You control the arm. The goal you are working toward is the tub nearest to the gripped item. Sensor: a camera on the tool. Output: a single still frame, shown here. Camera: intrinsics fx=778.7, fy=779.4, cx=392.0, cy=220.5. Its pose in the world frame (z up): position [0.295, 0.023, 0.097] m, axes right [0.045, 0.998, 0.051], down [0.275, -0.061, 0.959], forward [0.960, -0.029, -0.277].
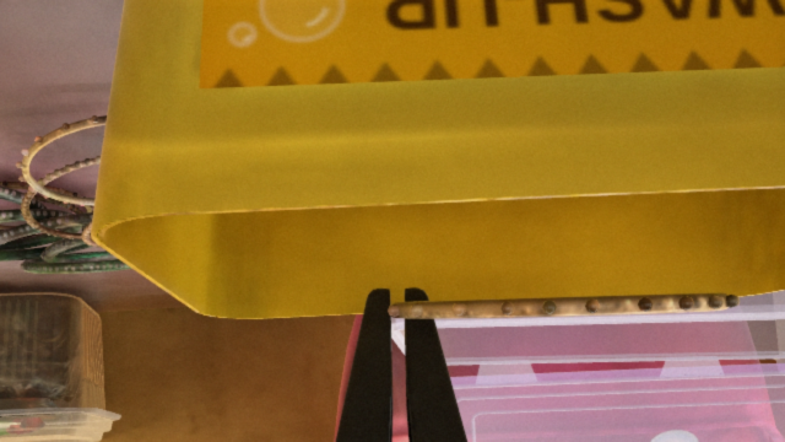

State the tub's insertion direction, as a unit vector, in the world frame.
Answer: [0.00, 0.00, -1.00]
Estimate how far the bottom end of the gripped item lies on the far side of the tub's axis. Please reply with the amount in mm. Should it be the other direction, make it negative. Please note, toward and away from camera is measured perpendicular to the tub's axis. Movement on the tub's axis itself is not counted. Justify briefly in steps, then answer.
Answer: Leading end at (552, 297), tub at (527, 265)
Gap along the axis ≈ 5.9 mm
Pushed straight in, it lands at (548, 263)
Its miss has a component of 0.1 px closer to the camera
Scale that way ≈ 1.23 px/mm
Offset = 0.1 / 1.23 = 0.1 mm
So: -0.1
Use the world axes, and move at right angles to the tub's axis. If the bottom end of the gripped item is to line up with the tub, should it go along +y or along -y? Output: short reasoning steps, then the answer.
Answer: Move right ≈ -3.5 mm, along [-0.15, 0.99, 0.00]
Move farther from the camera ≈ 0.1 mm, along [0.99, 0.15, 0.00]
y: -3.5 × 0.99 + 0.1 × 0.15 = -3.4 mm
So: -y
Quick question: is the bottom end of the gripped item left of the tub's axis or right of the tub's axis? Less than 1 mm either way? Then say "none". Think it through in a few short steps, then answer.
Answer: Leading end at (552, 297), tub at (527, 265)
Gap along the axis ≈ 5.9 mm
Pushed straight in, it lands at (548, 263)
Its miss has a component of 20.7 px right
Scale that way ≈ 5.94 px/mm
Offset = 20.7 / 5.94 = 3.5 mm
So: right
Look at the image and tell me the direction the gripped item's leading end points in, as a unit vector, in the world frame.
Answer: [-0.17, 0.03, -0.98]
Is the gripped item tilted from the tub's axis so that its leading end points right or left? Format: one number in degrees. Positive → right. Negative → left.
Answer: 3
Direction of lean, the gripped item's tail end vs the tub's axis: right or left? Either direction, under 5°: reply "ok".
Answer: ok
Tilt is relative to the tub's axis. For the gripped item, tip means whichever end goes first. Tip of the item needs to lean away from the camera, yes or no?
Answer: Yes
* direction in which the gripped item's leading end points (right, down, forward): [-0.03, -0.99, 0.11]
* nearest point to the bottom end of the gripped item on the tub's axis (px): (531, 299)
